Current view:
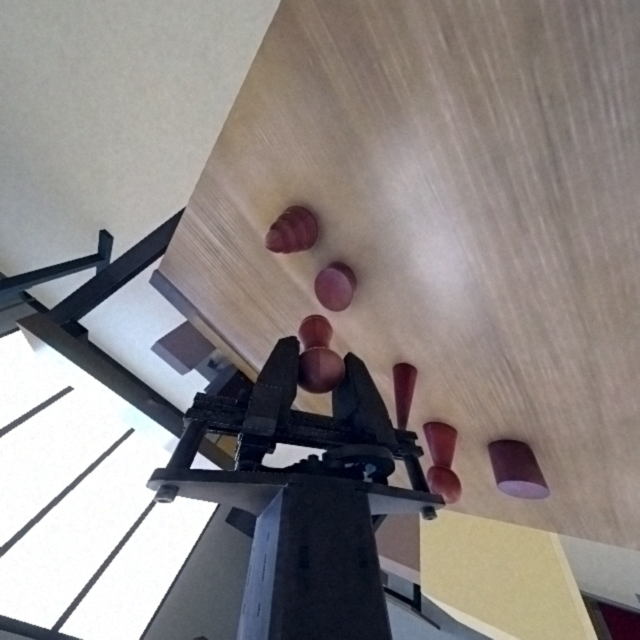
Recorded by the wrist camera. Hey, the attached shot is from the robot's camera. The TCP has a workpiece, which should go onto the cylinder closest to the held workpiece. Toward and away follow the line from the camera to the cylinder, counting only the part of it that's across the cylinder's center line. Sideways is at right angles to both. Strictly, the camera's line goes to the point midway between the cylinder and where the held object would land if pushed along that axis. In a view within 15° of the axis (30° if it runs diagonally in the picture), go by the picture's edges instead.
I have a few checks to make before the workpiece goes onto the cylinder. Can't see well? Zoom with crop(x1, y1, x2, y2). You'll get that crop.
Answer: crop(180, 200, 400, 420)
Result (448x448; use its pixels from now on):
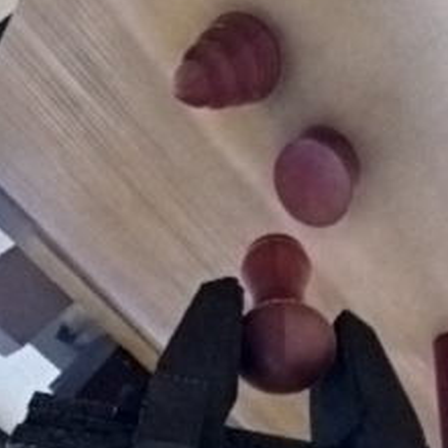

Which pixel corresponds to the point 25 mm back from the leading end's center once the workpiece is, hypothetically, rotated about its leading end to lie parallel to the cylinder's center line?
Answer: (246, 306)

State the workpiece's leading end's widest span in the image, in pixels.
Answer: 64

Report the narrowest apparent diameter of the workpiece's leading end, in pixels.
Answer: 54

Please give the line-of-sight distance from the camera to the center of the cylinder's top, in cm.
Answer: 17.1 cm

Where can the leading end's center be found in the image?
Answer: (275, 260)

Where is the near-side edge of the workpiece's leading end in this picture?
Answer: (288, 233)

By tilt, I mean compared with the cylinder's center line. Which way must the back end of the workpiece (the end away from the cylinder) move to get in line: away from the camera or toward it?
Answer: Away from the camera

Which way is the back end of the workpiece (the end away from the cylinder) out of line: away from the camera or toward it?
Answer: Toward it

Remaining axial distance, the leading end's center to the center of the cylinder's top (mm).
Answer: 36 mm

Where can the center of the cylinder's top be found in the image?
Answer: (310, 187)

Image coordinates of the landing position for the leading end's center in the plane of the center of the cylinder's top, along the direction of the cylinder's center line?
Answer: (306, 210)

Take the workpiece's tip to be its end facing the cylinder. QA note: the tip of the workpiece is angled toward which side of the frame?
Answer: Left

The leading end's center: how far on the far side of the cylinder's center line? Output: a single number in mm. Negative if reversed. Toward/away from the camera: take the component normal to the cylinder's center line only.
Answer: 11

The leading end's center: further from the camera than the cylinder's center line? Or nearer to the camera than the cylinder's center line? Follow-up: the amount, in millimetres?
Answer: 11 mm further

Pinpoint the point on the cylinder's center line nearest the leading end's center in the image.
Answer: (278, 235)
